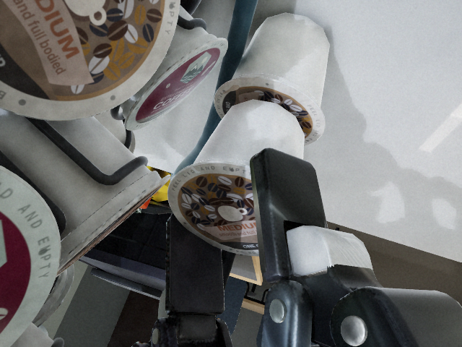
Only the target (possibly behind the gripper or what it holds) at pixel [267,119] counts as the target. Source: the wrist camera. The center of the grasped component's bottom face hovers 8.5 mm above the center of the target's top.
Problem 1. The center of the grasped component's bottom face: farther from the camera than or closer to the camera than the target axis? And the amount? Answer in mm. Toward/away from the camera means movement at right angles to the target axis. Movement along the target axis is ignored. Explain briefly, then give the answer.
Leading end at (261, 134), target at (267, 119)
Gap along the axis ≈ 8.5 mm
Pushed straight on, it lands at (266, 119)
Its miss has a component of 0.1 px farther from the camera
Scale that way ≈ 1.24 px/mm
Offset = 0.1 / 1.24 = 0.1 mm
Final answer: 0.1 mm farther
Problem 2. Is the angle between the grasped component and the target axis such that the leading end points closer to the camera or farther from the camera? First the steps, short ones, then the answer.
If it were straight, the grasped component would be seen about 60° from end-on
It's seen about 41° from end-on
Its rear end leans 60 - 41 = 19° closer to the camera, so its leading end points farther from the camera
Final answer: farther
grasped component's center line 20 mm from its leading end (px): (251, 166)
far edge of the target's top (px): (258, 145)
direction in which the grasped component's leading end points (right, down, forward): [0.26, -0.70, 0.67]
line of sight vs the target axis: 57°
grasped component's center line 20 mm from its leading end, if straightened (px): (248, 175)
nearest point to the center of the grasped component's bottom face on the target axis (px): (261, 134)
